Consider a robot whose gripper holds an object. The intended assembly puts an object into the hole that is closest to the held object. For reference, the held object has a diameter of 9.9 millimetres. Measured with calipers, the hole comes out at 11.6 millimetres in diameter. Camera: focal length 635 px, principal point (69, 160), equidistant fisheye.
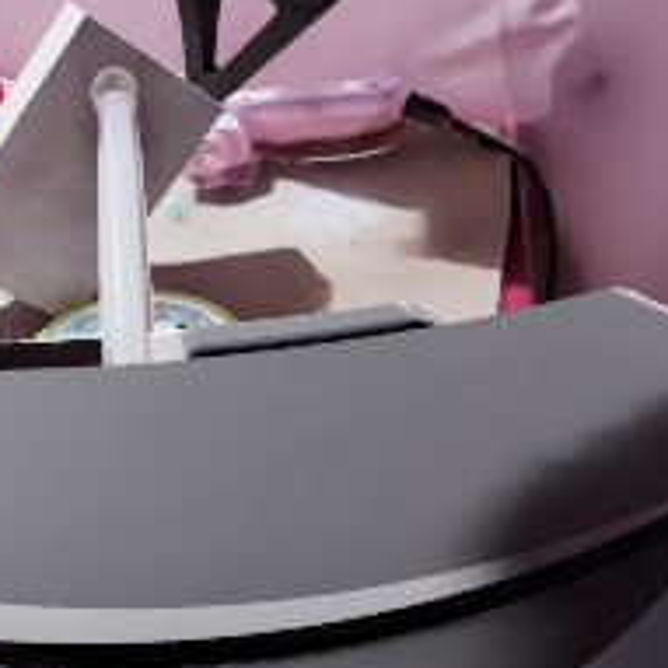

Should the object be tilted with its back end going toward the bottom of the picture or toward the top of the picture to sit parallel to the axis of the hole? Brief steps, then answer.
Leading end at (116, 105)
50 mm back along its center line: (124, 267)
If it were straight, that would be at (176, 176)
The difference has a component of 100.1 px toward the bottom of the picture
At about 4.71 px/mm, that's 100.1 / 4.71 = 21.3 mm
Its back end leans asin(21.3 / 50) = 25° that way, so its leading end points toward the top of the picture
Answer: up
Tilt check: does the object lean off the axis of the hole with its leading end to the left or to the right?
right
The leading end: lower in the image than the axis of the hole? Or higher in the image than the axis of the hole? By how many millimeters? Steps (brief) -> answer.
Leading end at (116, 105), hole at (113, 88)
Gap along the axis ≈ 2.7 mm
Pushed straight in, it lands at (114, 103)
Its miss has a component of 14.5 px toward the bottom of the picture
Scale that way ≈ 3.75 px/mm
Offset = 14.5 / 3.75 = 3.9 mm
Answer: lower, 3.9 mm
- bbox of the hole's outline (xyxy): [91, 66, 135, 110]
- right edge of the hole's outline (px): (135, 88)
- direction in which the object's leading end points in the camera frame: [0.02, -0.71, 0.70]
